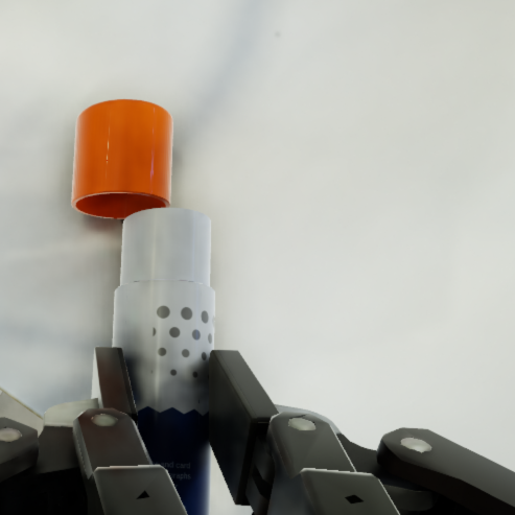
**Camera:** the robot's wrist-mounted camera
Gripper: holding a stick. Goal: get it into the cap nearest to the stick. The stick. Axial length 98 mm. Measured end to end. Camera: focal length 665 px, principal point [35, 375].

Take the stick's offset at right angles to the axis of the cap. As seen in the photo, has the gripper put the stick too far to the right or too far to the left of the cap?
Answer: It has put it too far to the right.

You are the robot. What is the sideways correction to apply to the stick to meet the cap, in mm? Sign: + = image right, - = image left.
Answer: -12.8 mm

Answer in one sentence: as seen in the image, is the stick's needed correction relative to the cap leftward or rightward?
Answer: Its needed correction is leftward.

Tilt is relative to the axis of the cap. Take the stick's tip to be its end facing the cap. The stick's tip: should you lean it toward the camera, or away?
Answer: toward
